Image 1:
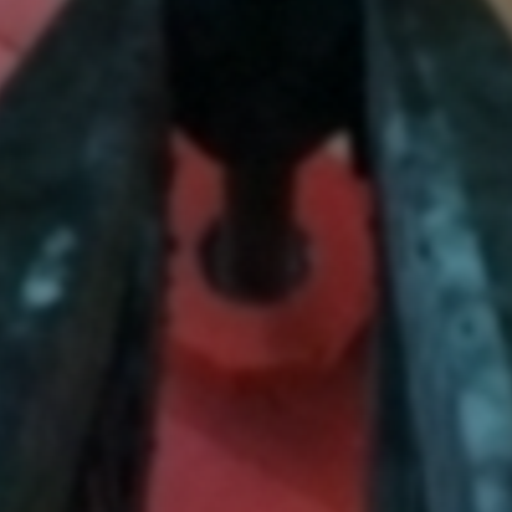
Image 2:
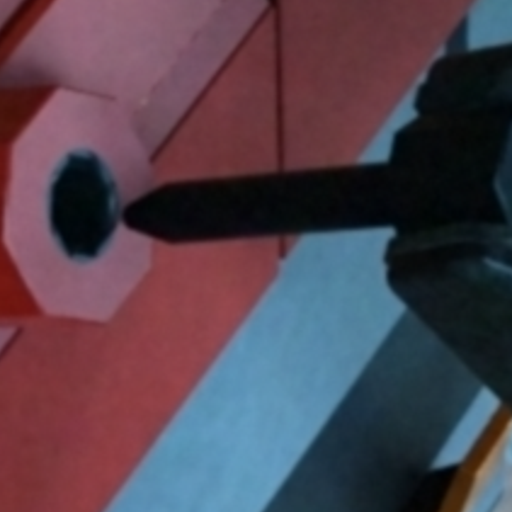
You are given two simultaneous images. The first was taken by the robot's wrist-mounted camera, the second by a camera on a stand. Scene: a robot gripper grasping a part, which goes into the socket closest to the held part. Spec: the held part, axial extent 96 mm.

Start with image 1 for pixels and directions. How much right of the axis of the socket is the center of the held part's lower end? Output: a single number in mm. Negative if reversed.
0.6
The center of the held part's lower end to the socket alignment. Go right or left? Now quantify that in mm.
0.6 mm left
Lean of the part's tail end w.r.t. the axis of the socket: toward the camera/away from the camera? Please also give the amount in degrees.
8° away
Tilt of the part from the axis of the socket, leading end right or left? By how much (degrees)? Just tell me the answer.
1° right
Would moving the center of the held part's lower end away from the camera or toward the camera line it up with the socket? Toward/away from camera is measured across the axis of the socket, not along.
Away
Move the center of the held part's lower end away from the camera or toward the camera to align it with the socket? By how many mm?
4.4 mm away
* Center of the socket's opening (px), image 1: (254,255)
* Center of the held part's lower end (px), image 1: (258,292)
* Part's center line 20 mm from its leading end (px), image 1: (258,202)
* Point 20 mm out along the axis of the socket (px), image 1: (258,191)
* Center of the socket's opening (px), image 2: (82,206)
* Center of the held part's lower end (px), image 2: (129,216)
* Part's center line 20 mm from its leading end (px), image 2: (278,204)
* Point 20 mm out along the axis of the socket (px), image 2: (249,198)
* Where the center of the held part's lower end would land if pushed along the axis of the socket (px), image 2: (111,217)
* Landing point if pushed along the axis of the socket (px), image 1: (257,298)
